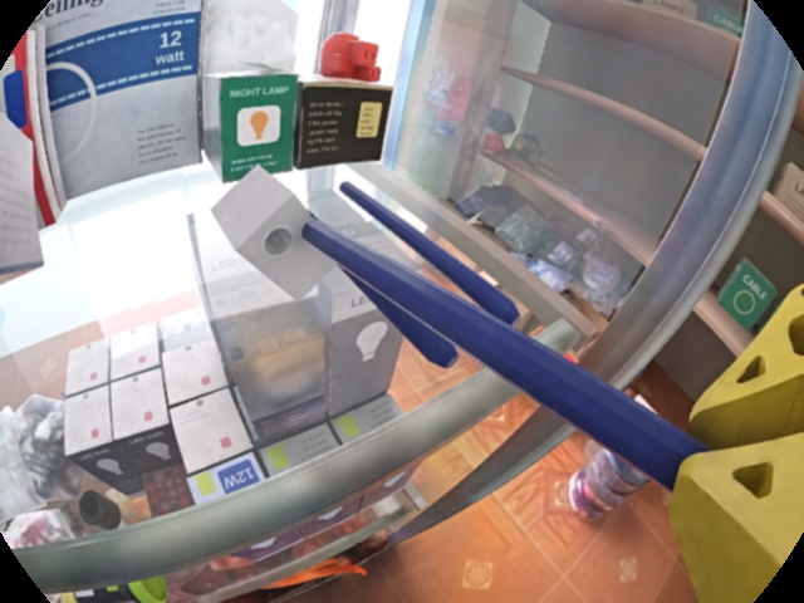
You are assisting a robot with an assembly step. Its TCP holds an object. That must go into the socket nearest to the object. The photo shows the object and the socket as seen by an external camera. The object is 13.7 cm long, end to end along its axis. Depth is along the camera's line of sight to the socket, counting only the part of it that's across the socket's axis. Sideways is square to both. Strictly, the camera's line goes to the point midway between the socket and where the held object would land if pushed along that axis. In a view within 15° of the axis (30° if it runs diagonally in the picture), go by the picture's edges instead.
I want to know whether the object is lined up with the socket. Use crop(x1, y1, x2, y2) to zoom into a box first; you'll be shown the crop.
crop(210, 130, 370, 290)
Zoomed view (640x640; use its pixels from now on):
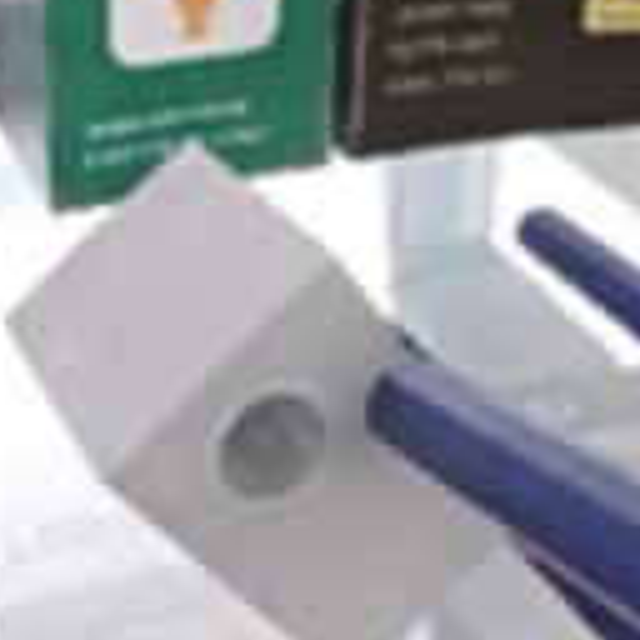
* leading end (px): [408, 404]
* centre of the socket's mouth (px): [273, 447]
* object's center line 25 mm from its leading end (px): [597, 520]
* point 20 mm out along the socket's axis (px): [396, 583]
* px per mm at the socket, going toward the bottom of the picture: 12.9
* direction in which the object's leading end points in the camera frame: [-0.69, -0.46, 0.56]
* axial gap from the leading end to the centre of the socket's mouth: 2.0 mm
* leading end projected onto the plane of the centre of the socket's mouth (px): [396, 393]
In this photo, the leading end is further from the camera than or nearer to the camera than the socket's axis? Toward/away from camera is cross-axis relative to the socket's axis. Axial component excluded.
further
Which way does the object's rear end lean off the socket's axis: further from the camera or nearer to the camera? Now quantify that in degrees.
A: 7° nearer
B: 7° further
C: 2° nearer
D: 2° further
A
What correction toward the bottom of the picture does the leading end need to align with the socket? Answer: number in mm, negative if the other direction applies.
9.8
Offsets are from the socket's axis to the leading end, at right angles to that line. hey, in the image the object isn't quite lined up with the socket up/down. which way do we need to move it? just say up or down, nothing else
down
